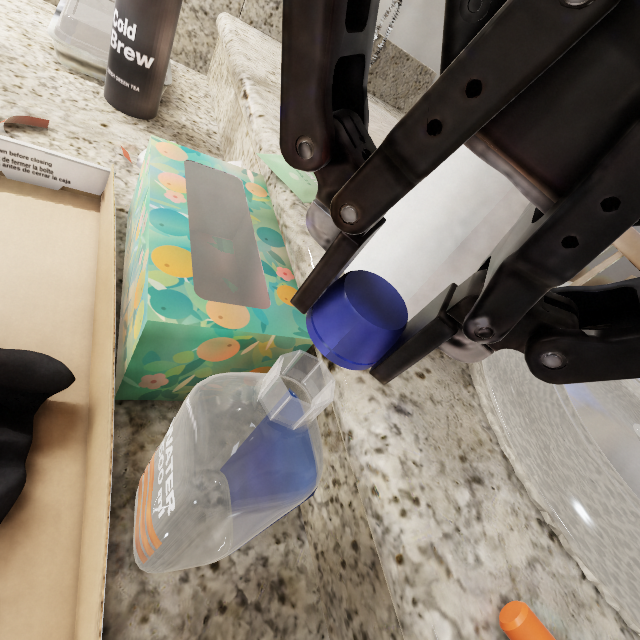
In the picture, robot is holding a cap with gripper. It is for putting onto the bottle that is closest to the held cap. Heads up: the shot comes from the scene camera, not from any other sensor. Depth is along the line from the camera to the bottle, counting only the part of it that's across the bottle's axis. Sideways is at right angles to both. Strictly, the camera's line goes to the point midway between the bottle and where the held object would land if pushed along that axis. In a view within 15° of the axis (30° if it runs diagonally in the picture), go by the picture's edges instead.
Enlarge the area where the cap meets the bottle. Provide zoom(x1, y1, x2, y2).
zoom(210, 270, 390, 450)
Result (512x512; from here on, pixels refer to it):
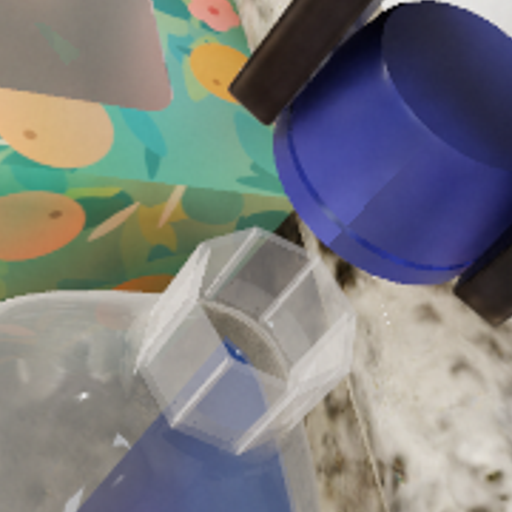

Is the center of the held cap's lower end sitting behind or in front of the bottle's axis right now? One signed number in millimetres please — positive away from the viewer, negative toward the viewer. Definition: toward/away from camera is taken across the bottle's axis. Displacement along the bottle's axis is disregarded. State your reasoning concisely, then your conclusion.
Lower end at [379, 182], bottle at [276, 306]
Gap along the axis ≈ 19.4 mm
Pushed straight on, it lands at [307, 264]
Its miss has a component of 52.2 px away from the viewer
Scale that way ≈ 5.19 px/mm
Offset = 52.2 / 5.19 = 10.1 mm
Answer: 10.1

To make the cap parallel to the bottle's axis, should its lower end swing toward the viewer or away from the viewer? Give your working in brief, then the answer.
If it were straight, the cap would be seen about 52° from end-on
It's seen about 48° from end-on
Its top leans 52 - 48 = 4° toward the viewer, so its lower end points away from the viewer
Answer: Toward

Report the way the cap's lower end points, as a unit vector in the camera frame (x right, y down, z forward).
[-0.47, 0.57, 0.68]

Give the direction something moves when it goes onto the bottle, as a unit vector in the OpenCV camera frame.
[-0.48, 0.62, 0.62]

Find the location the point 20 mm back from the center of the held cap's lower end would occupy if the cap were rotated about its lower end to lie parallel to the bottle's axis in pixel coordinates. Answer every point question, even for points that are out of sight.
[467, 80]
